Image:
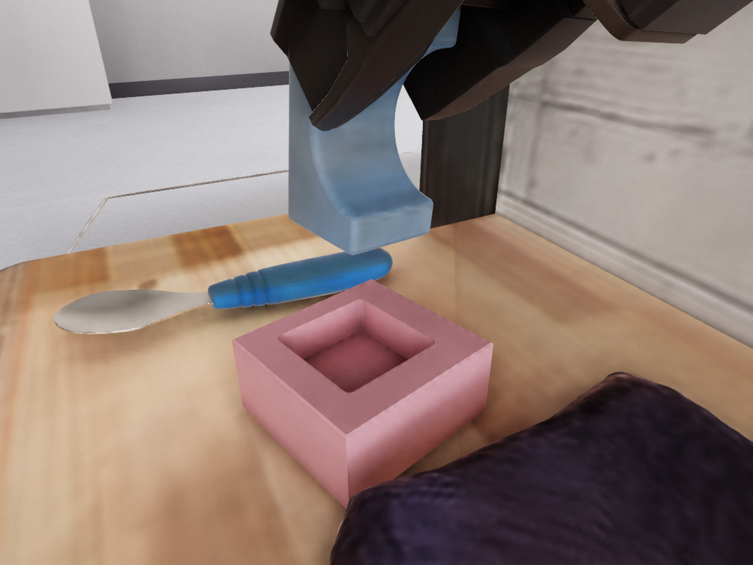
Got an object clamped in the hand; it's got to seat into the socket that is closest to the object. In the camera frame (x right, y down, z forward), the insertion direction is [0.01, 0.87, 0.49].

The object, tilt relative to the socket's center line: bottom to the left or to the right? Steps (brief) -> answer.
Bottom at [358, 227]
30 mm back along its center line: [366, 121]
If it were straight, that would be at [355, 121]
The difference has a component of 10.3 px to the right
At about 3.82 px/mm, that's 10.3 / 3.82 = 2.7 mm
Its upper end leans asin(2.7 / 30) = 5° that way, so its bottom points to the left
=> Left

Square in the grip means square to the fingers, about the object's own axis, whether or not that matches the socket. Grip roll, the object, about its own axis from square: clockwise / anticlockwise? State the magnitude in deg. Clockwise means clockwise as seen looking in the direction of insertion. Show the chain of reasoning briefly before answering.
Across its bottom, its midline runs from [316, 237] to [395, 218]
Square in the fingers, that would run from [316, 237] to [395, 218]
So it's rolled about 0°
=> 0°

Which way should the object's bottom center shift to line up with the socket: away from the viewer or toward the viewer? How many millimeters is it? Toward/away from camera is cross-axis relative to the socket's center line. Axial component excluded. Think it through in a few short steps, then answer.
Bottom at [358, 227], socket at [355, 339]
Gap along the axis ≈ 28.6 mm
Pushed straight in, it lands at [360, 311]
Its miss has a component of 28.1 px away from the viewer
Scale that way ≈ 1.84 px/mm
Offset = 28.1 / 1.84 = 15.3 mm
=> 15.3 mm toward
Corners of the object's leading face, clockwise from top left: [286, 219], [363, 203], [431, 235], [351, 258]
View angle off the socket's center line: 55°
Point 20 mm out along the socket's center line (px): [353, 279]
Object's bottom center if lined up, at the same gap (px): [352, 250]
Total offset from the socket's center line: 15.4 mm
